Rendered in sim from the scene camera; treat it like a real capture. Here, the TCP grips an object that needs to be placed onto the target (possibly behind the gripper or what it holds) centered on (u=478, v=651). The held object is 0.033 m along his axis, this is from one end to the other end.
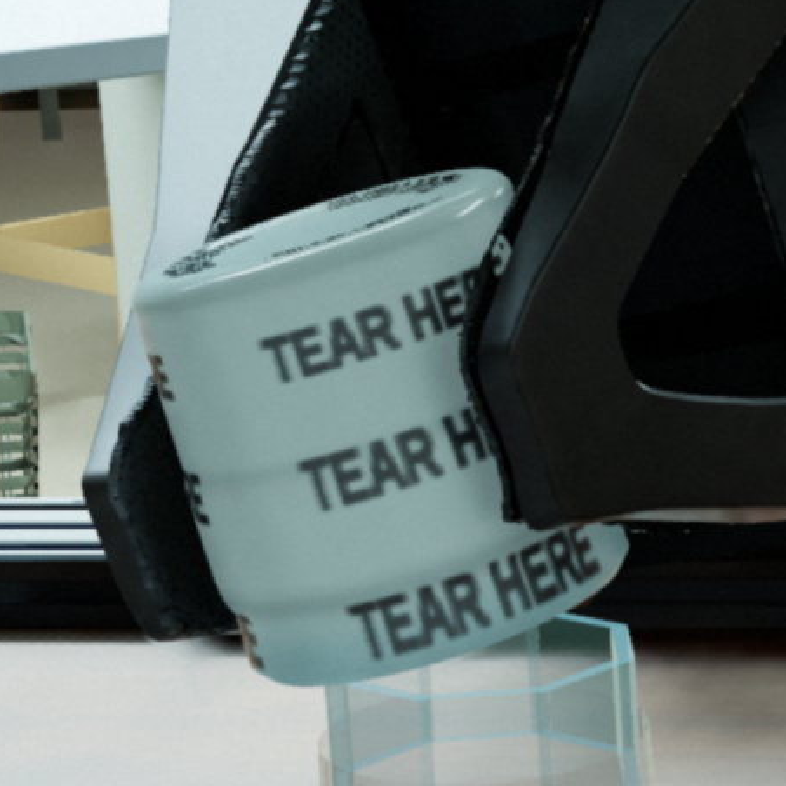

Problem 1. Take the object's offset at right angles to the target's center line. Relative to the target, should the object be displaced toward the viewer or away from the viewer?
Away from the viewer

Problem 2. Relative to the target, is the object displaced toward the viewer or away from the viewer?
Toward the viewer

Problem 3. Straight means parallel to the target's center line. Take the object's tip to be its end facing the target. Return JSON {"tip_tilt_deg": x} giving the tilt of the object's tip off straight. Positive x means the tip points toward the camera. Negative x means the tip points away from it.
{"tip_tilt_deg": 2}

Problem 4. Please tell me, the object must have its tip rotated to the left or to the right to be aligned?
To the left.

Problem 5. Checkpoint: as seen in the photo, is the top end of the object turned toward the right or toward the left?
left

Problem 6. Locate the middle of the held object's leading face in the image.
(443, 615)

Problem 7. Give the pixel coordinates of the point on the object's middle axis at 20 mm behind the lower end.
(366, 378)

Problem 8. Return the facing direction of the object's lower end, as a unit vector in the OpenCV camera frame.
[0.29, 0.92, 0.26]

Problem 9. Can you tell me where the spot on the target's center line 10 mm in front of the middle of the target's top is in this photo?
(470, 531)

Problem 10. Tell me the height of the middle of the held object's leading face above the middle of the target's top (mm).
4.0 mm

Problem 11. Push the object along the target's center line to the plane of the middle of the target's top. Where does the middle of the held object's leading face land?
(446, 662)

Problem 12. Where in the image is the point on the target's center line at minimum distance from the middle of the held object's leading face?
(475, 604)

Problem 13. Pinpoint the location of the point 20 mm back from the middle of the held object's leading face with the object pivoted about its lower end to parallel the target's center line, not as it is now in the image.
(426, 369)
